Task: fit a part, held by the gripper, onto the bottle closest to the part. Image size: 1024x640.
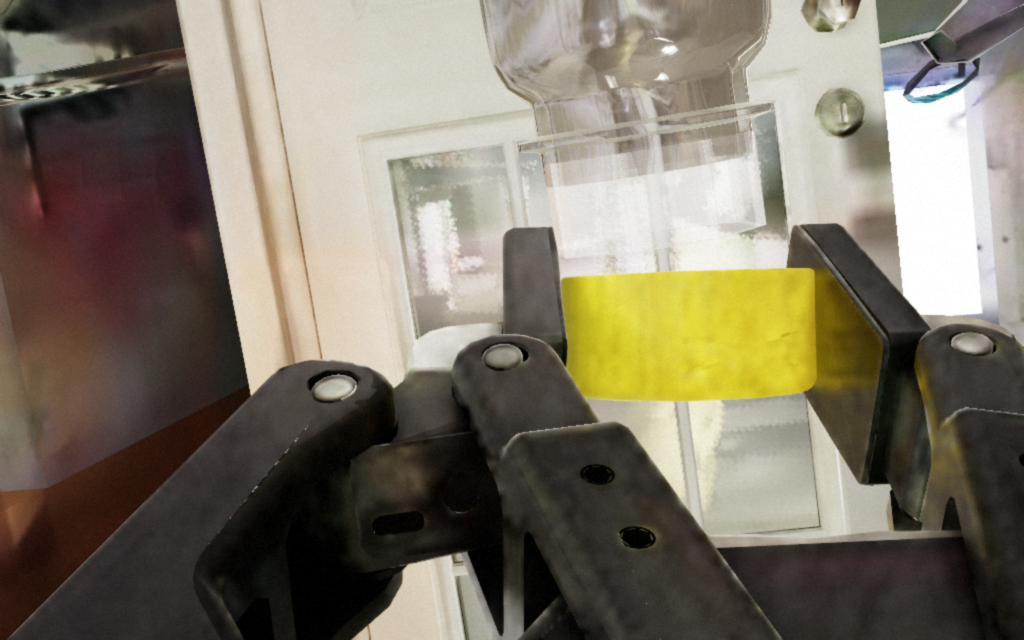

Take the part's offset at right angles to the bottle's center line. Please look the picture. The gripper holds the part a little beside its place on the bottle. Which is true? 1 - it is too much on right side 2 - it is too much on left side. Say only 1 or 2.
1
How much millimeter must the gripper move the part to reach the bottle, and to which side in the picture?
3.0 mm to the left
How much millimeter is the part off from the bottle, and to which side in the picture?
3.0 mm to the right
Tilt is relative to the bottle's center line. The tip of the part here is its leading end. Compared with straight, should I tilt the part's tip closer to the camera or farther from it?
Closer to the camera.
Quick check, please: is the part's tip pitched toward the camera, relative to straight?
No
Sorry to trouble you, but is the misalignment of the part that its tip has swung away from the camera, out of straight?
Yes
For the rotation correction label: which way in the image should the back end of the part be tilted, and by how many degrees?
Right, 5.6°
